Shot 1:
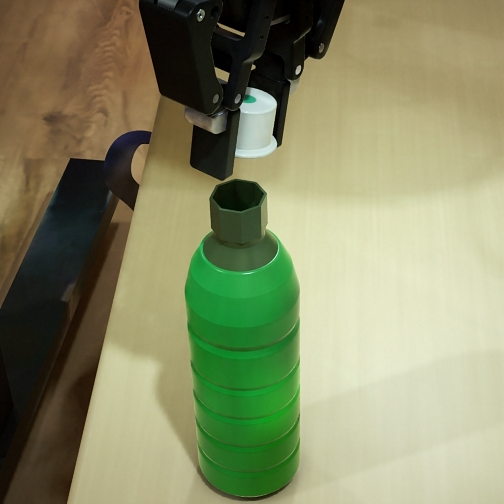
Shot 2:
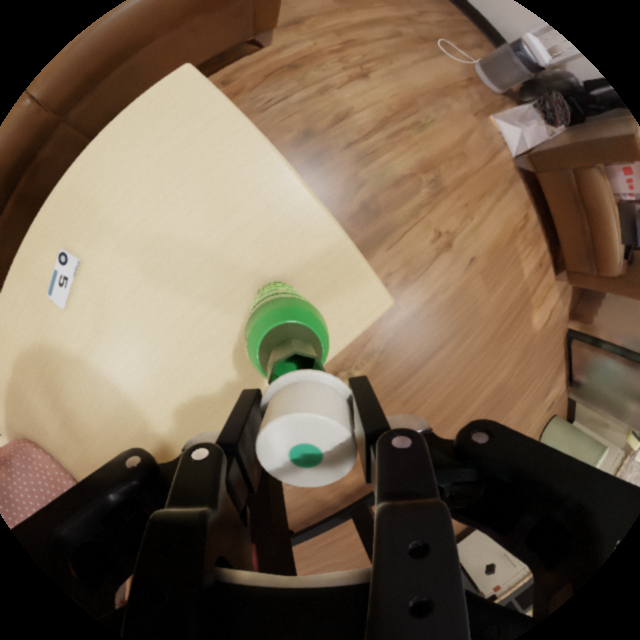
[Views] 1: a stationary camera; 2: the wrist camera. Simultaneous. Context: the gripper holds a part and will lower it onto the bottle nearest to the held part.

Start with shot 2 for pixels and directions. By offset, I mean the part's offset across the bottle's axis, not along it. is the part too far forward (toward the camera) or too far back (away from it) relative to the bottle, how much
too far forward, 2.4 mm

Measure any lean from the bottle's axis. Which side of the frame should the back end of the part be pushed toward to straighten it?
Right

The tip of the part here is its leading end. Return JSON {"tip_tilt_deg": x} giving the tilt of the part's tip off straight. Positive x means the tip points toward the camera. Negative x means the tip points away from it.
{"tip_tilt_deg": -4}

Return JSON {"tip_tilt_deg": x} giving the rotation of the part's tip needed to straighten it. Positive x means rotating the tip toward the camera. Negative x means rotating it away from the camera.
{"tip_tilt_deg": 4}
